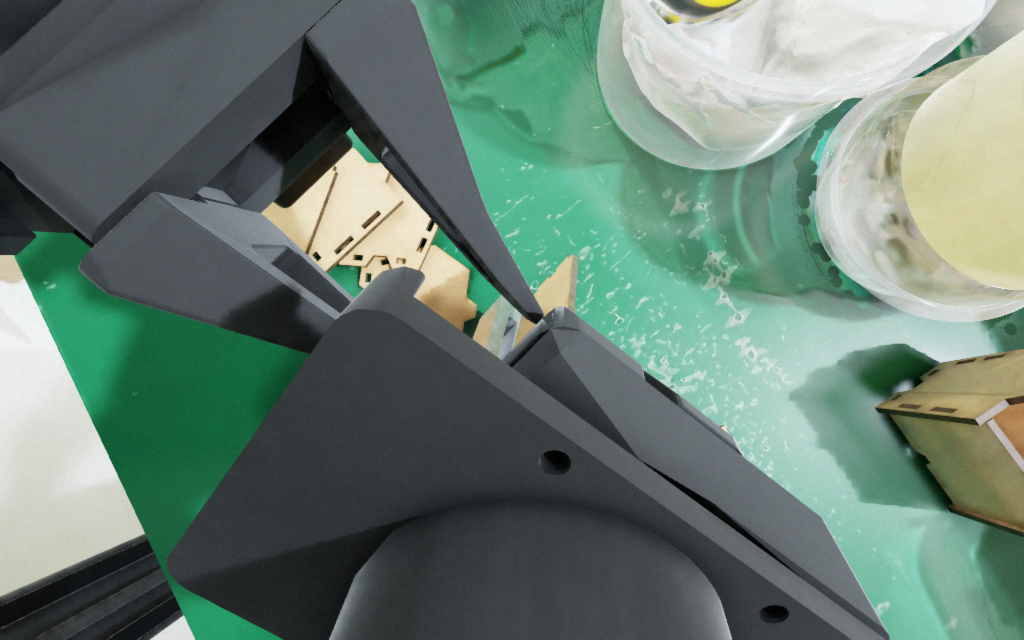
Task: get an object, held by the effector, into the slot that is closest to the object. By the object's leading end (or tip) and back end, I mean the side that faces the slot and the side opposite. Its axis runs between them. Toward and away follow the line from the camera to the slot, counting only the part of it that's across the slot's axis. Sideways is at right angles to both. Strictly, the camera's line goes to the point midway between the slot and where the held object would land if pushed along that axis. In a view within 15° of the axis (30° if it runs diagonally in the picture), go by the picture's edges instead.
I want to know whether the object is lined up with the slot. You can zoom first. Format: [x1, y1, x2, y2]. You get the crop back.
[400, 260, 650, 510]
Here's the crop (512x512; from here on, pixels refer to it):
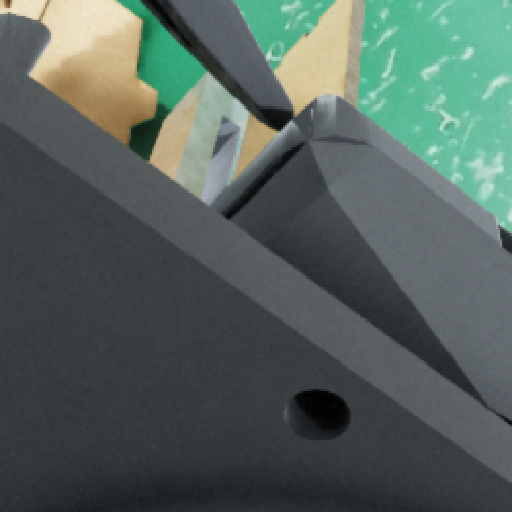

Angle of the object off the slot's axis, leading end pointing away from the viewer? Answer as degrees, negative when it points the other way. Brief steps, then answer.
If it were straight, the object would be seen about 64° from end-on
It's seen about 60° from end-on
Its back end leans 64 - 60 = 4° toward the viewer, so its leading end points away from the viewer
Answer: 4

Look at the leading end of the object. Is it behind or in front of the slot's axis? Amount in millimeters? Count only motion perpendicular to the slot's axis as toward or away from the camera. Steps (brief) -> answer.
Leading end at (243, 165), slot at (212, 197)
Gap along the axis ≈ 5.6 mm
Pushed straight in, it lands at (224, 184)
Its miss has a component of 17.8 px away from the viewer
Scale that way ≈ 2.57 px/mm
Offset = 17.8 / 2.57 = 6.9 mm
Answer: 6.9 mm behind

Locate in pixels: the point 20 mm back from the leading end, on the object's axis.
(313, 95)

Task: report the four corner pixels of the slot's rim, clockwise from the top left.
(223, 114), (240, 128), (199, 307), (175, 290)

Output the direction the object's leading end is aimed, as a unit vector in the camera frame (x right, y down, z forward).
[-0.61, 0.64, 0.48]

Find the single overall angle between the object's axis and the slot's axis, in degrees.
3

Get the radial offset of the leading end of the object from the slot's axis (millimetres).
6.9
